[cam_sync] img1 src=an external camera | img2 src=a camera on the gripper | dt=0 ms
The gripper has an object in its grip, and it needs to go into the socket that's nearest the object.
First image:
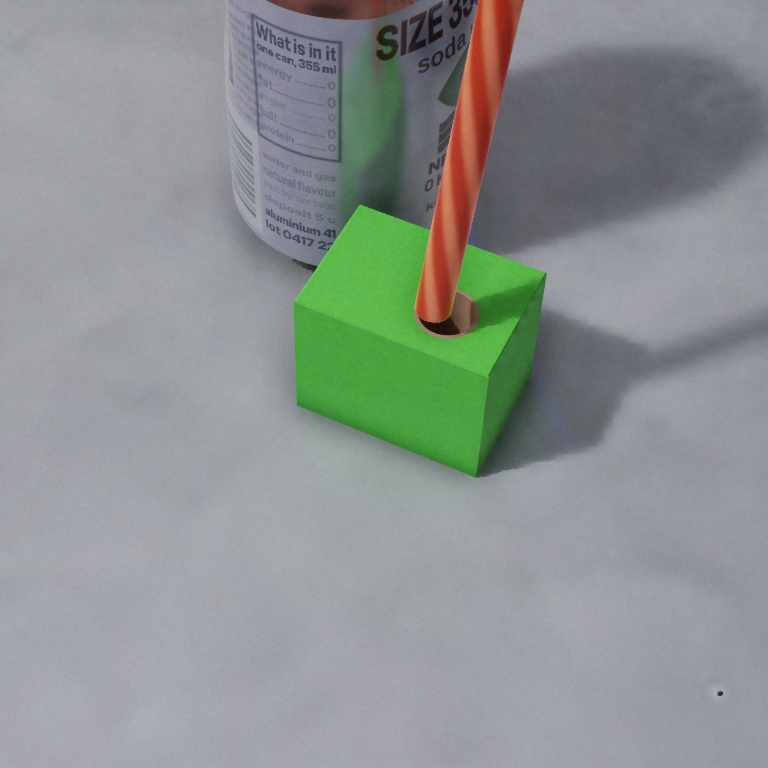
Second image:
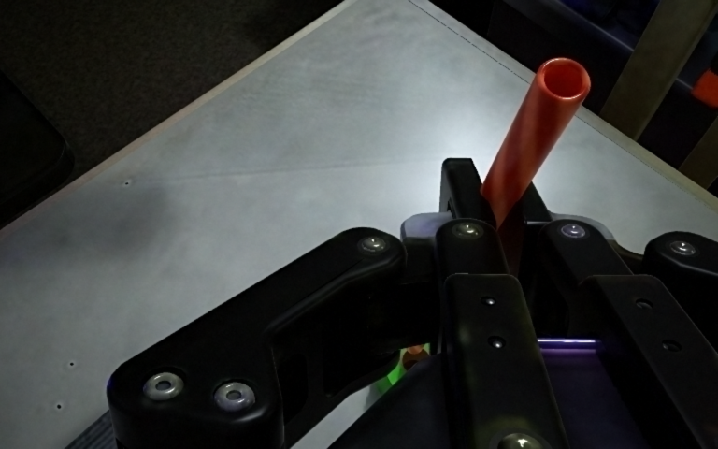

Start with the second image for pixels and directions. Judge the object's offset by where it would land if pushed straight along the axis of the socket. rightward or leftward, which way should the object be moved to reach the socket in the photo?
rightward

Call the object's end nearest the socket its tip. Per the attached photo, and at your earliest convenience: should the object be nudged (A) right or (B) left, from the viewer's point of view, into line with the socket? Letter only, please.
A

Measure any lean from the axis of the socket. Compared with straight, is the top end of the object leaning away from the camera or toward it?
Toward

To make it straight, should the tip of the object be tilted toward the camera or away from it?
The tip should be tilted 9° toward the camera.

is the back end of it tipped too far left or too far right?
right

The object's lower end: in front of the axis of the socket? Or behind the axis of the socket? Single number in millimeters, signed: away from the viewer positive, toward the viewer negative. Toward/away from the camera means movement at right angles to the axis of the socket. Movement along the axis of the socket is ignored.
5.3

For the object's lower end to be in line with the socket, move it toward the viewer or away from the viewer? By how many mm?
5.3 mm toward
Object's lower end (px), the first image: (432, 310)
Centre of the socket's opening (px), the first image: (446, 312)
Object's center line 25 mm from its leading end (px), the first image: (450, 228)
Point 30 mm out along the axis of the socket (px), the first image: (454, 226)
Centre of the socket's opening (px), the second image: (416, 361)
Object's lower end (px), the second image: (413, 345)
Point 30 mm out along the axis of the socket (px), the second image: (421, 338)
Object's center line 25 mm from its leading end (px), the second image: (419, 334)
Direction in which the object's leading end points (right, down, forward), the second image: [-0.03, 0.35, 0.94]
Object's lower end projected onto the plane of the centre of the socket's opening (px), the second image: (413, 349)
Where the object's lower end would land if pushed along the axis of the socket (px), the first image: (431, 327)

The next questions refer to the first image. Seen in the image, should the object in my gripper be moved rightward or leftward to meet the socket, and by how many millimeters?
Rightward, 3.4 mm

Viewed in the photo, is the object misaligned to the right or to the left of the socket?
Left
